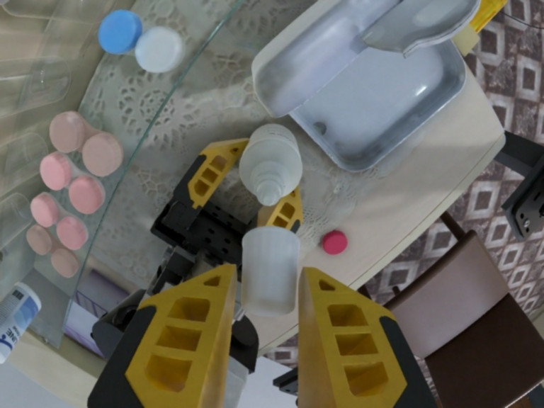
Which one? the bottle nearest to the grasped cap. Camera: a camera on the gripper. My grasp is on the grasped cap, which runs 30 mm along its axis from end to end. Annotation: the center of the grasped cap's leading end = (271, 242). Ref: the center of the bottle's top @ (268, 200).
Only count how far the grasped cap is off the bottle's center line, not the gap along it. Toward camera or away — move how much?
4 mm toward the camera.
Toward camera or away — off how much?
4 mm away from the camera.
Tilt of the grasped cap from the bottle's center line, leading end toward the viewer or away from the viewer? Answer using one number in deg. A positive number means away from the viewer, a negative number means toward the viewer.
-22
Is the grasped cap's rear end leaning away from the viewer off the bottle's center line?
yes
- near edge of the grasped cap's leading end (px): (271, 225)
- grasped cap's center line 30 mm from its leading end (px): (268, 308)
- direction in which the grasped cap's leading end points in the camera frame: [0.04, -0.75, 0.66]
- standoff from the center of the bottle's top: 34 mm
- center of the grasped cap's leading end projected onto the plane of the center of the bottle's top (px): (272, 206)
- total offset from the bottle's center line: 4 mm
